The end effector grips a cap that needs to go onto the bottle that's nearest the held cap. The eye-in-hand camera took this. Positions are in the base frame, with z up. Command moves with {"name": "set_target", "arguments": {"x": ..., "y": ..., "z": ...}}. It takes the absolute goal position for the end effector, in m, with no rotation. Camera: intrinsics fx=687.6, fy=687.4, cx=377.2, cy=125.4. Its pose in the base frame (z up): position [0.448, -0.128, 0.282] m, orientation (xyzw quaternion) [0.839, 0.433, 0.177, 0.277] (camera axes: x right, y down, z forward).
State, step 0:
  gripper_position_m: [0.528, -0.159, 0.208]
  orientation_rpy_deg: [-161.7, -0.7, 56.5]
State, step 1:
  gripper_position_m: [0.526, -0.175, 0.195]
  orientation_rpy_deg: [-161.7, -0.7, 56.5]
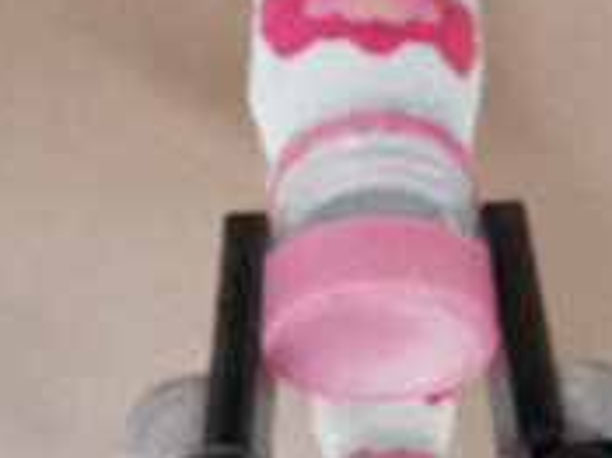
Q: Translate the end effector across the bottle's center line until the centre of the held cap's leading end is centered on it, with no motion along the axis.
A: {"name": "set_target", "arguments": {"x": 0.527, "y": -0.175, "z": 0.195}}
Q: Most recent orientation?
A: [-161.7, -0.7, 56.5]
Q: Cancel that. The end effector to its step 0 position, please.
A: {"name": "set_target", "arguments": {"x": 0.528, "y": -0.159, "z": 0.208}}
